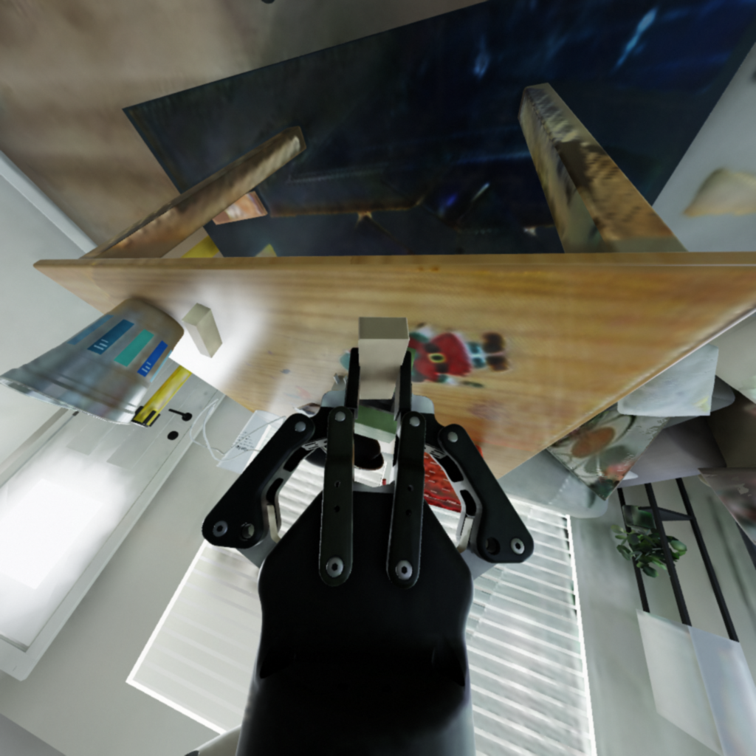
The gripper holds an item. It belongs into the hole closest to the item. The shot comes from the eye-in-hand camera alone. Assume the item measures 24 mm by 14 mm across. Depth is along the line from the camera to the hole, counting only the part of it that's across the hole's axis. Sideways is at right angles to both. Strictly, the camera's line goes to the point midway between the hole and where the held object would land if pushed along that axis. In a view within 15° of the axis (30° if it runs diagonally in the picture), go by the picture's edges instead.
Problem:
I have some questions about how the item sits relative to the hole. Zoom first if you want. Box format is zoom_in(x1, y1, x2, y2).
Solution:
zoom_in(320, 310, 470, 460)
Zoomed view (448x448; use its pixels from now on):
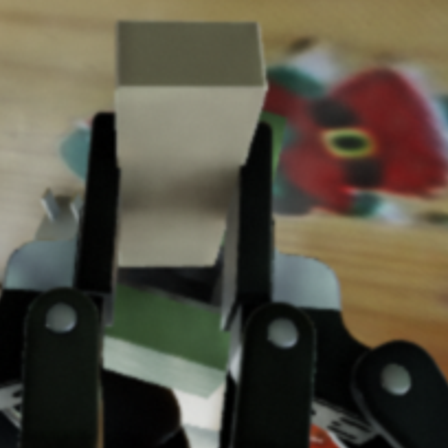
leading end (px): (166, 241)
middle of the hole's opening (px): (181, 266)
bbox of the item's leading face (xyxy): [118, 216, 214, 268]
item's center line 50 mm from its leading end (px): (179, 136)
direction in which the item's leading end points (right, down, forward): [-0.06, 0.45, 0.89]
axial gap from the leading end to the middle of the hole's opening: 9.5 mm
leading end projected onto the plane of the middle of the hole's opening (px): (160, 255)
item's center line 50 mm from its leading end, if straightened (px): (206, 137)

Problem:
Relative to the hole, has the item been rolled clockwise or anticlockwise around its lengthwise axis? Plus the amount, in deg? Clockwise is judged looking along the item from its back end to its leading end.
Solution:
anticlockwise, 17 deg

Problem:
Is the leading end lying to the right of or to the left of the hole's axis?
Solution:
left

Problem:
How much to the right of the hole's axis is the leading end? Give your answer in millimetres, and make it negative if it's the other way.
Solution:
-6.3

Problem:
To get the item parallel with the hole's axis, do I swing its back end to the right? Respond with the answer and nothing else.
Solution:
yes

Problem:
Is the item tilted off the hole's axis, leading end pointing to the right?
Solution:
yes

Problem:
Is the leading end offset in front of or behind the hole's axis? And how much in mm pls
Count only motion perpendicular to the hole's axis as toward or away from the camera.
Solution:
behind, 0.5 mm

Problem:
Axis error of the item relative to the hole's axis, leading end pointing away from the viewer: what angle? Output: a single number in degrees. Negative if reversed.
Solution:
2

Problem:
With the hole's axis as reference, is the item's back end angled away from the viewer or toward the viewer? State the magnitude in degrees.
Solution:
toward, 2 deg

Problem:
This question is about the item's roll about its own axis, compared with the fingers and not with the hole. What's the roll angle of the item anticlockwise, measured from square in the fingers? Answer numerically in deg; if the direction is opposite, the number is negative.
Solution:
5
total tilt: 6 deg
